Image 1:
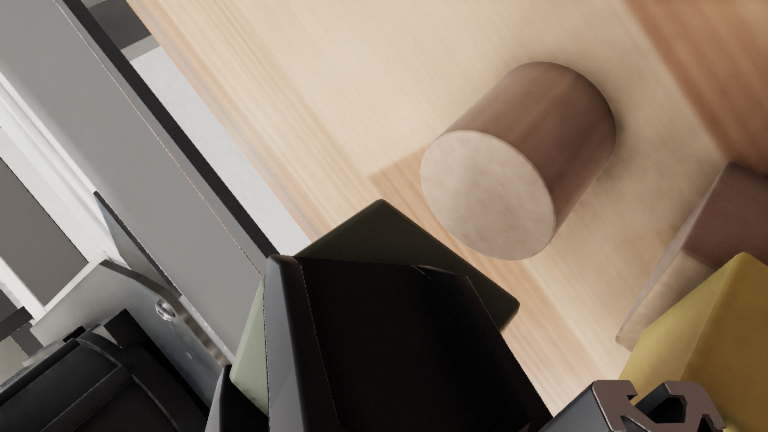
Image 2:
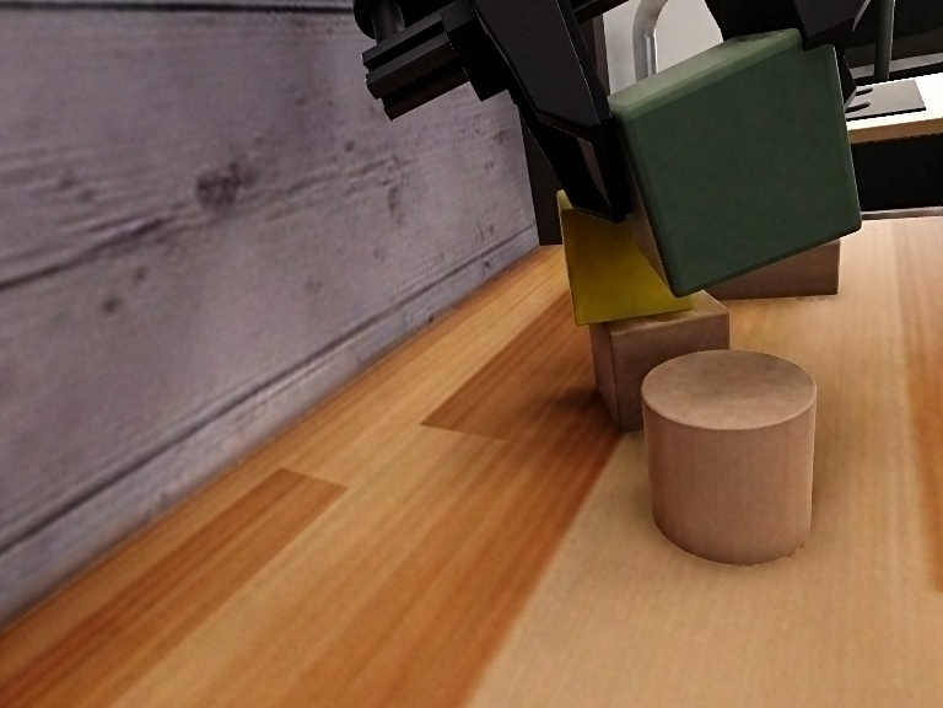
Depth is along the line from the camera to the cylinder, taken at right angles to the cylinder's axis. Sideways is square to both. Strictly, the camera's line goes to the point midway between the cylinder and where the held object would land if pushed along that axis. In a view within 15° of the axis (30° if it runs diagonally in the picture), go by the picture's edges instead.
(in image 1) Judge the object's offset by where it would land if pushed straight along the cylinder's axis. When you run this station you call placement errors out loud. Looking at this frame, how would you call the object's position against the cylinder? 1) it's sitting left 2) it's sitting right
2
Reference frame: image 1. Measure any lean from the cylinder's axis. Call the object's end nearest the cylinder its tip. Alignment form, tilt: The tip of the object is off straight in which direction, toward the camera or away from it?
The tip is off straight by 12° away from the camera.
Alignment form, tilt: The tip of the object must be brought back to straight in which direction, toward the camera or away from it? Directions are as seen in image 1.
The tip must be brought back 12° toward the camera.
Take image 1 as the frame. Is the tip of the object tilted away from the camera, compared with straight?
Yes
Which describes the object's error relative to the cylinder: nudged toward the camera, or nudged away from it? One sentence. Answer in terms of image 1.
It's nudged away from the camera.
